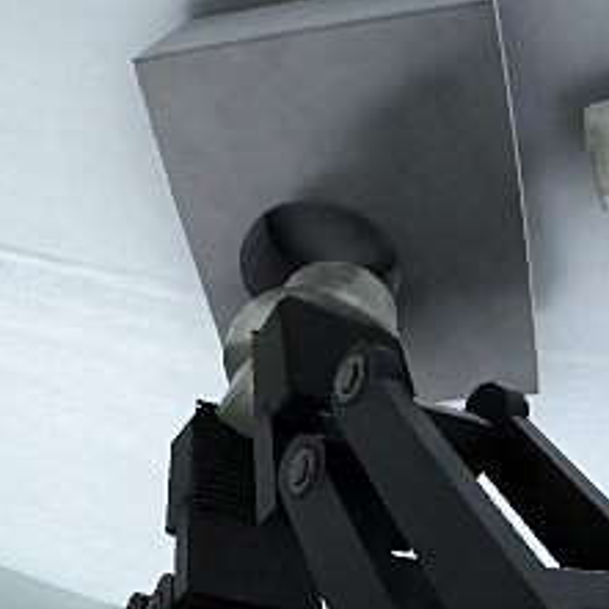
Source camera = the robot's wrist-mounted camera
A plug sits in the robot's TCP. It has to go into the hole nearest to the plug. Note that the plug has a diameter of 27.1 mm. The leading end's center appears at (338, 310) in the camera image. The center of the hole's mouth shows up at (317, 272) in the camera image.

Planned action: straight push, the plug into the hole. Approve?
No. Swing the plug's back end 2.4° right and 3.9° away from the camera, pivoting on its leading end. Move the plug 5.5 mm left and 0.7 mm towards the camera. Then slide it straight in.
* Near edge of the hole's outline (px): (340, 204)
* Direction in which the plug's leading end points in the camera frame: [0.24, -0.30, 0.92]
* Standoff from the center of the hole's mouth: 7.5 mm
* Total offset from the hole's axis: 5.6 mm
